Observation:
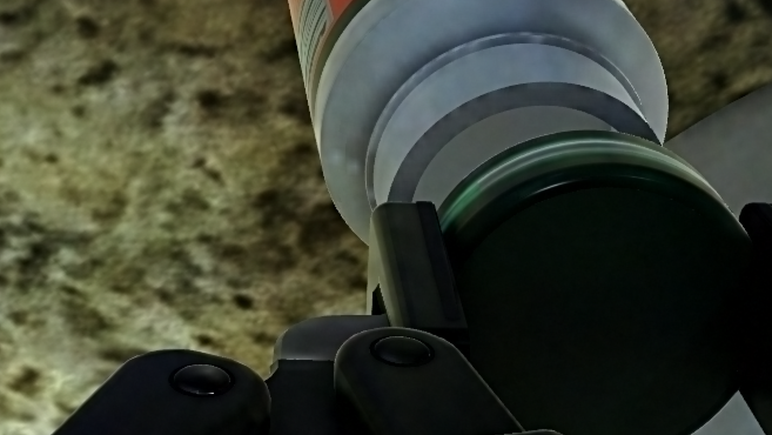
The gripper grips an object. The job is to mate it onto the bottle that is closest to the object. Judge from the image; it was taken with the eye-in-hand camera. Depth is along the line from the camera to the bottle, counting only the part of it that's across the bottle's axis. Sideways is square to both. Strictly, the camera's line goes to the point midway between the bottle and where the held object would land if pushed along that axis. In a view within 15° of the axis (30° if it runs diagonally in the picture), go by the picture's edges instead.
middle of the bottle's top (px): [527, 212]
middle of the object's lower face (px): [573, 278]
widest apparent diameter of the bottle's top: 292 px
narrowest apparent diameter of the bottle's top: 237 px
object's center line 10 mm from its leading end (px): [589, 314]
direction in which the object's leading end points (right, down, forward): [0.05, -0.40, 0.92]
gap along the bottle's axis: 11.5 mm
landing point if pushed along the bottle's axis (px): [551, 230]
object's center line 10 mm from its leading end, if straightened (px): [594, 324]
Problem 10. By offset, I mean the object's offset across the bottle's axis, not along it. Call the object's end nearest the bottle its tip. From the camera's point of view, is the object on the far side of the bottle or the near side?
The far side
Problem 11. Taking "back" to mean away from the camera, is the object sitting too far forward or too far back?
too far back
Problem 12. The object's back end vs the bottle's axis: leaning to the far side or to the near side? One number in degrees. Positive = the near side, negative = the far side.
+9.5
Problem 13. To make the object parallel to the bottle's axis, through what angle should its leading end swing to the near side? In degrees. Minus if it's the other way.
+9.5
